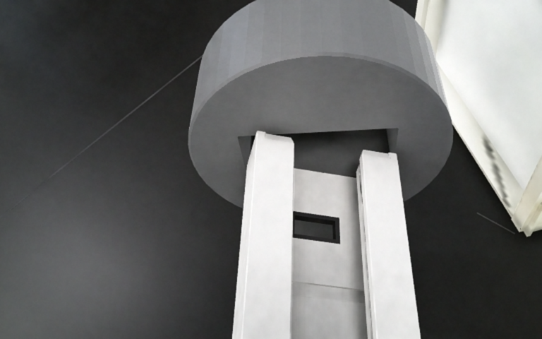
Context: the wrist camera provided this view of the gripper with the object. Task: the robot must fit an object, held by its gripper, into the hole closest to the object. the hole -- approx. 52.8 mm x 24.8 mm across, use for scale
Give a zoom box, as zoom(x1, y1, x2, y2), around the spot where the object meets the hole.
zoom(150, 9, 480, 339)
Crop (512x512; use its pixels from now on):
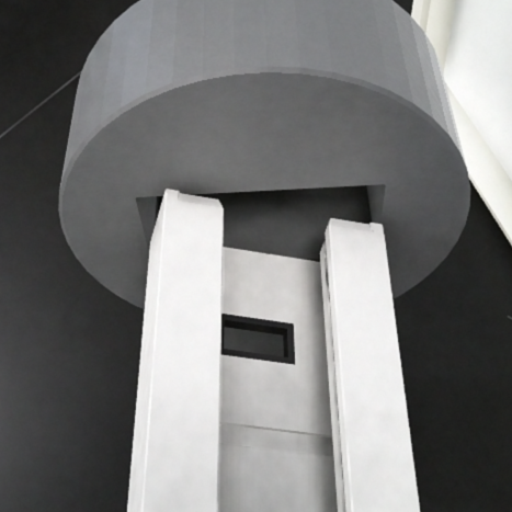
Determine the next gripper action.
Roll the object 18.1° counterclockwise, as seen from its back end. Then guide it straight in.
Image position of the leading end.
(263, 232)
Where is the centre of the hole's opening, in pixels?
(260, 227)
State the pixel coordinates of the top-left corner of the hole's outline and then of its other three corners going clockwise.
(135, 197), (385, 184), (376, 256), (152, 265)
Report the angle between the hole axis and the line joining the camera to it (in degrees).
50.9°
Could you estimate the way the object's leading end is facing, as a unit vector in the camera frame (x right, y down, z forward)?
[0.04, -0.81, 0.58]
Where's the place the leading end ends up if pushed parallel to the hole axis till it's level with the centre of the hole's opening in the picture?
(263, 228)
